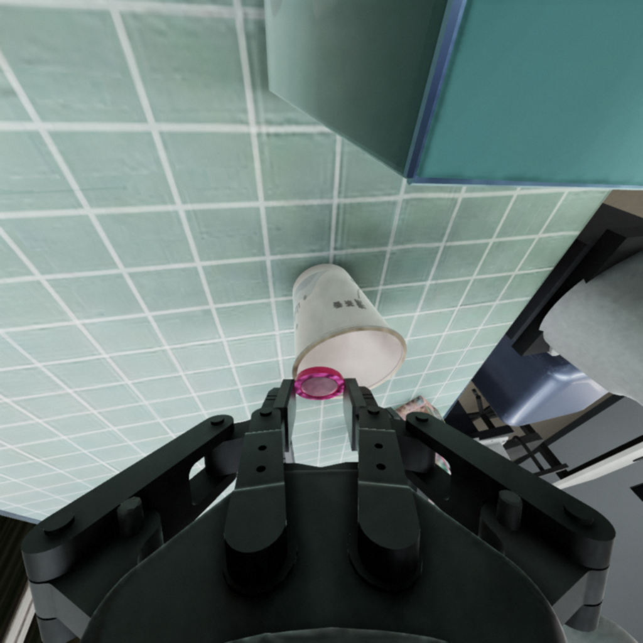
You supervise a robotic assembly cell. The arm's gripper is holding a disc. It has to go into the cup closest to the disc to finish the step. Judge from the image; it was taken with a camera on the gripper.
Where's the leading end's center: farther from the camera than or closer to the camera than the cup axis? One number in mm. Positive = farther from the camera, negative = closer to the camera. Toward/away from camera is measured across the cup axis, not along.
-7.4
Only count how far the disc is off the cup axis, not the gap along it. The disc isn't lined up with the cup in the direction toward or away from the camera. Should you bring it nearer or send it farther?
Farther
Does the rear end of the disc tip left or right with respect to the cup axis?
Left
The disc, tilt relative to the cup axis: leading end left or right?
Right
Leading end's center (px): (319, 378)
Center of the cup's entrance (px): (351, 367)
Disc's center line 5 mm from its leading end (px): (319, 386)
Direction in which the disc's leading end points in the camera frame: [-0.02, -0.70, 0.71]
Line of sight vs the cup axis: 57°
